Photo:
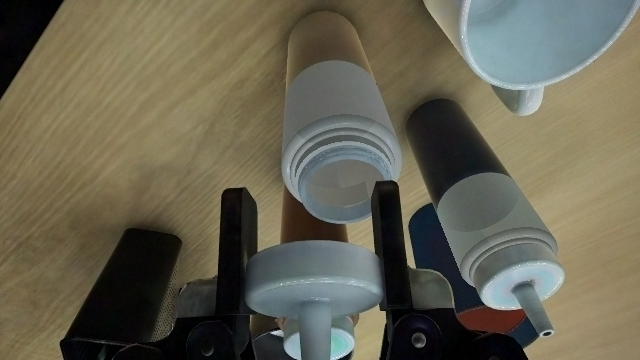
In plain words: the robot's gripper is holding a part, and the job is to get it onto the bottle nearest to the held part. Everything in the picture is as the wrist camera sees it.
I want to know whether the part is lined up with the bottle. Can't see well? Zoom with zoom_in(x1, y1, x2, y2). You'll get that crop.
zoom_in(120, 0, 480, 360)
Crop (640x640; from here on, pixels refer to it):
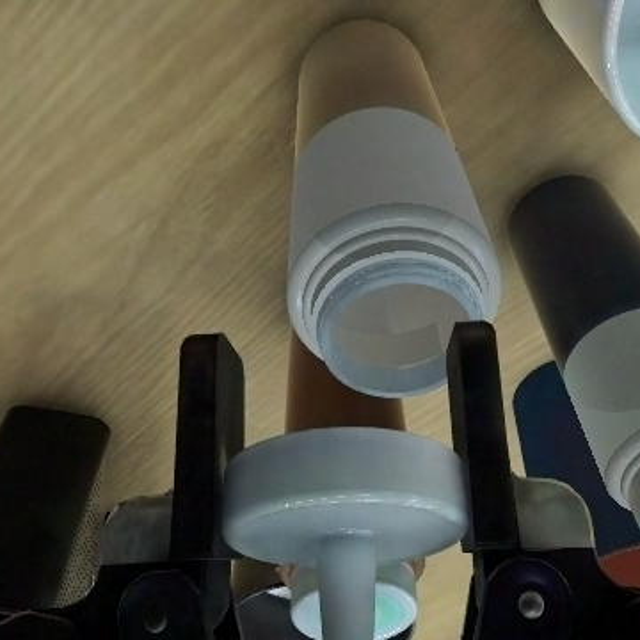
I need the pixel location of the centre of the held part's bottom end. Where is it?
(344, 475)
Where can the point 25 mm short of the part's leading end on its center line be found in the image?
(348, 636)
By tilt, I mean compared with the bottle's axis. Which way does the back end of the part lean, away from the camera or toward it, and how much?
Away from the camera, 17 degrees.
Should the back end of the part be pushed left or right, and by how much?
Right, 2°
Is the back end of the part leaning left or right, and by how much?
Left, 2°
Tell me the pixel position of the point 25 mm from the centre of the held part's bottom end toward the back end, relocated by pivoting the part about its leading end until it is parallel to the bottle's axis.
(350, 619)
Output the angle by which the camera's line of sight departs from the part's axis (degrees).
69°
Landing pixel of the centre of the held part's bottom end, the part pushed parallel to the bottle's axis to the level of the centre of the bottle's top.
(338, 345)
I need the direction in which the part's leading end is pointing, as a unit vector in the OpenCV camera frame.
[-0.03, -0.83, 0.56]
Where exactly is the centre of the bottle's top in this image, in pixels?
(401, 342)
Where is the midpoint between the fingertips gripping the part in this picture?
(340, 334)
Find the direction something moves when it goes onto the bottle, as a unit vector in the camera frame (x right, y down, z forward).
[-0.05, -0.63, 0.77]
